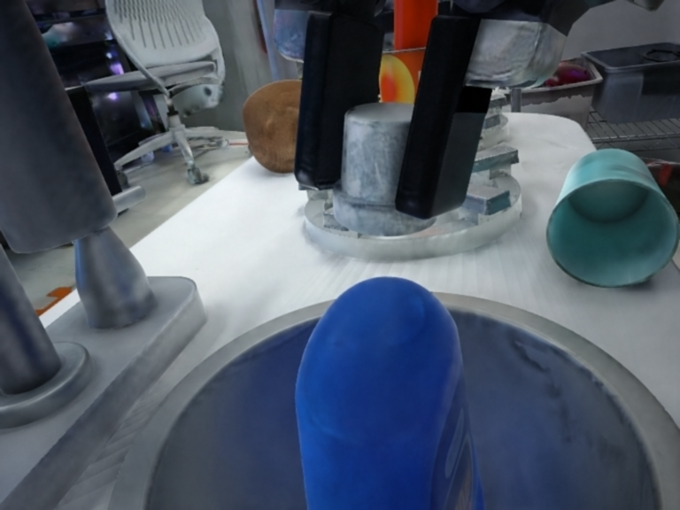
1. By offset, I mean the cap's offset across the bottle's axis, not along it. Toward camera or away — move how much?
1 mm toward the camera.

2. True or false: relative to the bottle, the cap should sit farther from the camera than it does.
False

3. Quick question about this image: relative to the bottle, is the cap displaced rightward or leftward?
It's displaced rightward.

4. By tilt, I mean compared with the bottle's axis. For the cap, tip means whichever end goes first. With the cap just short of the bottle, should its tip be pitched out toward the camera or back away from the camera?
Out toward the camera

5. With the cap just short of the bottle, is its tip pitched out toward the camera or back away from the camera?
Back away from the camera

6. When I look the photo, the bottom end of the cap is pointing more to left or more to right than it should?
left
